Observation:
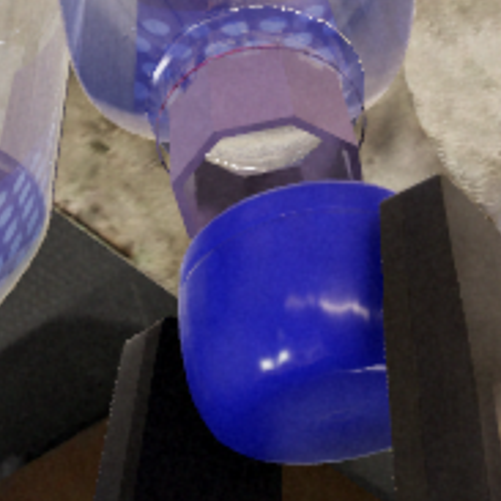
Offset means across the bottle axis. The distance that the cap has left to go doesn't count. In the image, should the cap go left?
Yes
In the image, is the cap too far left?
No
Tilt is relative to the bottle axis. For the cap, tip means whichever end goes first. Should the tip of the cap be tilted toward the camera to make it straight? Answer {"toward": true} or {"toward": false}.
{"toward": false}
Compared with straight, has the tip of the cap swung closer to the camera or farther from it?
closer
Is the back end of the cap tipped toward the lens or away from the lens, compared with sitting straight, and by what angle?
Away from the lens, 11°
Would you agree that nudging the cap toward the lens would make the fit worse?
Yes
